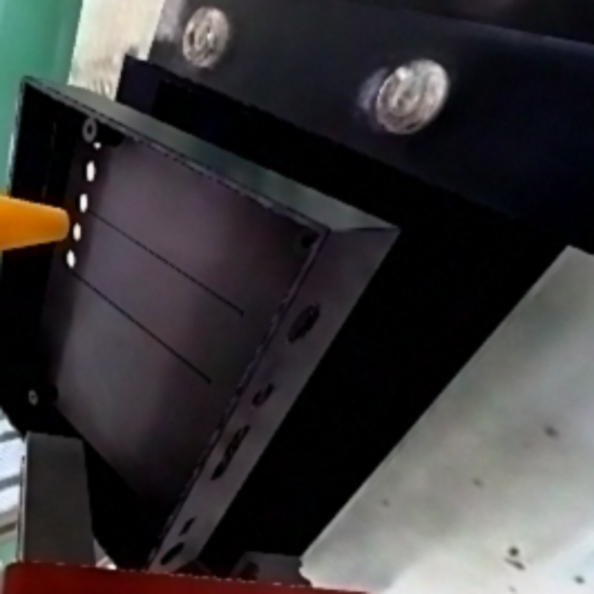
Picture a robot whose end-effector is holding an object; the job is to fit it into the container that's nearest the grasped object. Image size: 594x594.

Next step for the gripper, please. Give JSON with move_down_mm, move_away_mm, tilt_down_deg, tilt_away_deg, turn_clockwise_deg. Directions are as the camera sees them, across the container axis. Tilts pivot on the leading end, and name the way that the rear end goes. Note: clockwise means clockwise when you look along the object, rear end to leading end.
{"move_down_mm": -1.2, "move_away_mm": -6.6, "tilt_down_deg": -1, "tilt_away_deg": 1, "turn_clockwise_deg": 0}
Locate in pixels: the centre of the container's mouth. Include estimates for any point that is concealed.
x=210, y=317
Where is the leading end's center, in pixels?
x=142, y=330
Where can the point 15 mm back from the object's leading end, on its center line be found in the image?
x=106, y=336
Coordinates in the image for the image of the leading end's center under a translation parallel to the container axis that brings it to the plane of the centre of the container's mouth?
x=196, y=323
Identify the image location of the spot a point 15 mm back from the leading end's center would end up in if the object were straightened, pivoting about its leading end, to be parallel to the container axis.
x=106, y=336
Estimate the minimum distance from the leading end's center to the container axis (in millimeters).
6.7 mm
